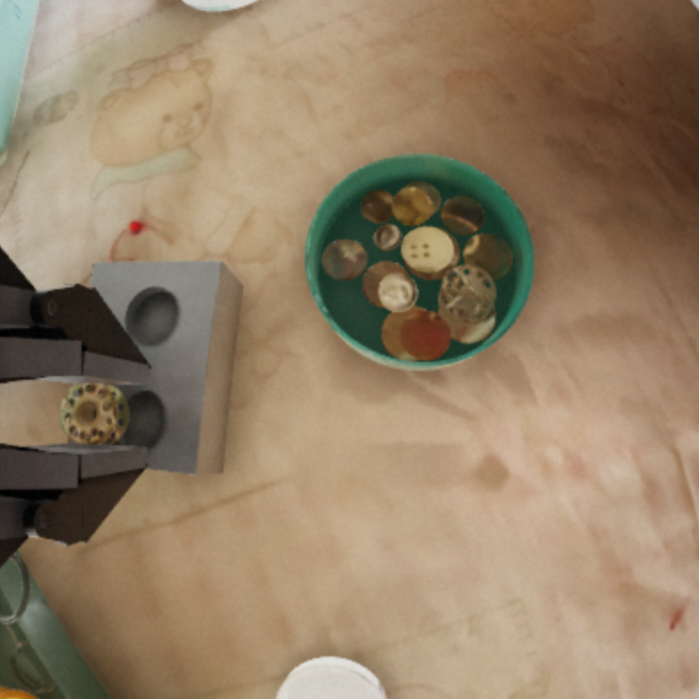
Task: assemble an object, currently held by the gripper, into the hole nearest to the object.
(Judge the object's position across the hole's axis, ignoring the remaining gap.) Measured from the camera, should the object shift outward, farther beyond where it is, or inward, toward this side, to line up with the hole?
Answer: Inward

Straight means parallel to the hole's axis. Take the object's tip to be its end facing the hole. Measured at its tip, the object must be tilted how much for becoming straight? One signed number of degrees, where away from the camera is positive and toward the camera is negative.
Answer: -9.1°
